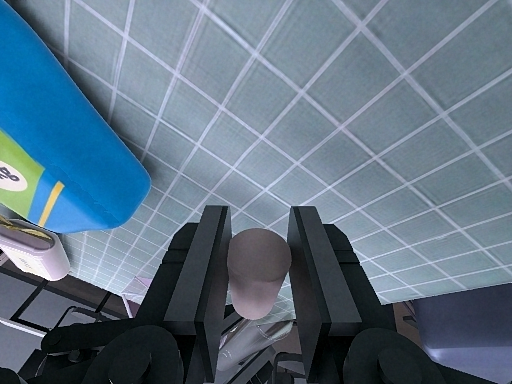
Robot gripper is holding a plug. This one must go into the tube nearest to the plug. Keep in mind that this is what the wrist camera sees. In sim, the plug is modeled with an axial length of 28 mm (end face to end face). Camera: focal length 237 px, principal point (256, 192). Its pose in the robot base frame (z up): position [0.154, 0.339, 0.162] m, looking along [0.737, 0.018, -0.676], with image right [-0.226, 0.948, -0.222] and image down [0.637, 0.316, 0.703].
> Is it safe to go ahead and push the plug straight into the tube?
Not yet. Swing the plug's rear end 8° right and 11° down in the image, pivoting on its leading end. Shift the plug 0.015 m right and 0.001 m up in the image. Then push it straight in.
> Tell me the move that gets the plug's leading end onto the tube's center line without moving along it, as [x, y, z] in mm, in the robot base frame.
[0.0, 14.7, -4.3]
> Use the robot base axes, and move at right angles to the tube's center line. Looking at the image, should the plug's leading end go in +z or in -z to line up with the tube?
-z
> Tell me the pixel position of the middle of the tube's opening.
(273, 315)
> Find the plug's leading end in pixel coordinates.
(252, 298)
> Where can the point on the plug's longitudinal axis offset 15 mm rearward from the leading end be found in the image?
(255, 275)
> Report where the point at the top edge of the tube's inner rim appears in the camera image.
(272, 296)
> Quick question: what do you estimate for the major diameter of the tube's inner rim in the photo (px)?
41
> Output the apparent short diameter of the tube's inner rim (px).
35
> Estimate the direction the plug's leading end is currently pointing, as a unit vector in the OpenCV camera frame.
[-0.08, 0.78, 0.62]
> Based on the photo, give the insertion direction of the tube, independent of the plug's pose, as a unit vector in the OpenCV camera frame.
[-0.22, 0.63, 0.74]
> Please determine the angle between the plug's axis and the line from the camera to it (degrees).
28
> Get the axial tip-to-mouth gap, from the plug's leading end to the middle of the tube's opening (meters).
0.025
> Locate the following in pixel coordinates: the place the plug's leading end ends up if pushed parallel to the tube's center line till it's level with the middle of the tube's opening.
(240, 315)
